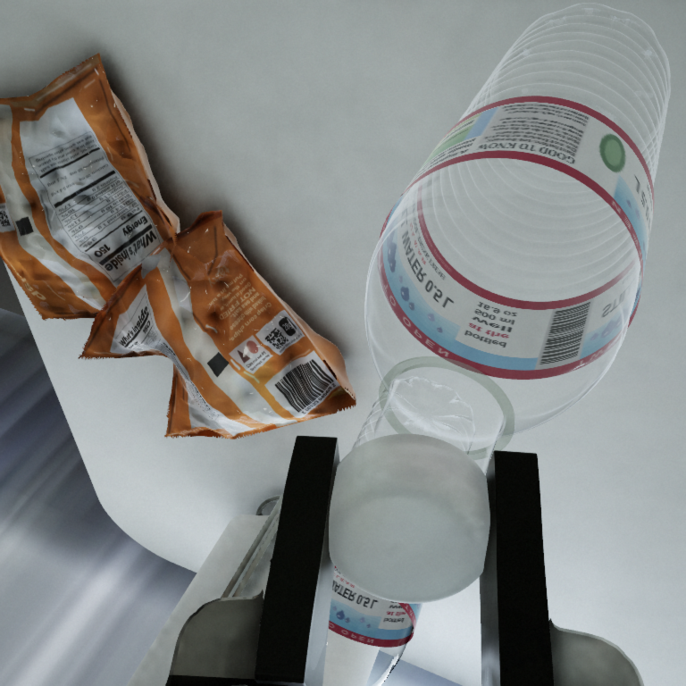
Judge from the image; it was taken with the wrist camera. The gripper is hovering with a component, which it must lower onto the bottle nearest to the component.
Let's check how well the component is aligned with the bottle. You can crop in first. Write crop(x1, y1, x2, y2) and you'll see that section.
crop(310, 340, 580, 610)
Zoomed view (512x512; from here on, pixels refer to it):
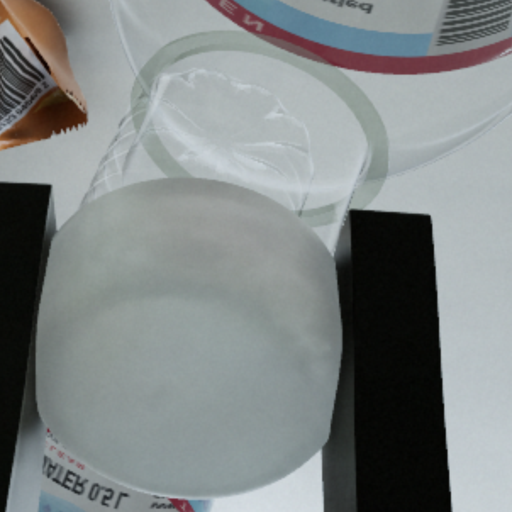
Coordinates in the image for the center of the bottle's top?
(227, 207)
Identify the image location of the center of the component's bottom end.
(187, 301)
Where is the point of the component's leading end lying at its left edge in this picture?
(40, 260)
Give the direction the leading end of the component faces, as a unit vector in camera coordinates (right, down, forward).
[0.11, -0.45, 0.89]
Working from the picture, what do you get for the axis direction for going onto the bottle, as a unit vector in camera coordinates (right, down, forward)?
[0.38, -0.62, 0.69]
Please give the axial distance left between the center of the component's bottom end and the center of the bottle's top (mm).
12
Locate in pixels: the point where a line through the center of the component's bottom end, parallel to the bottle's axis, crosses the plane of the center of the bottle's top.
(225, 206)
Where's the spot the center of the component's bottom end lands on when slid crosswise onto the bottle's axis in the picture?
(189, 301)
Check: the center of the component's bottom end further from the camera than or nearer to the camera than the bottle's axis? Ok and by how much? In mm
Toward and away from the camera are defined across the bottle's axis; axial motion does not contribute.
0 mm
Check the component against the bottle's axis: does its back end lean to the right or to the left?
right
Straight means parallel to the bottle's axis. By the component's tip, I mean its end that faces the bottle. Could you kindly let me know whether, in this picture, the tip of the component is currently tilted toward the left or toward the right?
The tip is tilted toward the left.
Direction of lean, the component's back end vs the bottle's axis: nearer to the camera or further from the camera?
nearer
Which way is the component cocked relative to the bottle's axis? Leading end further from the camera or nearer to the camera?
further
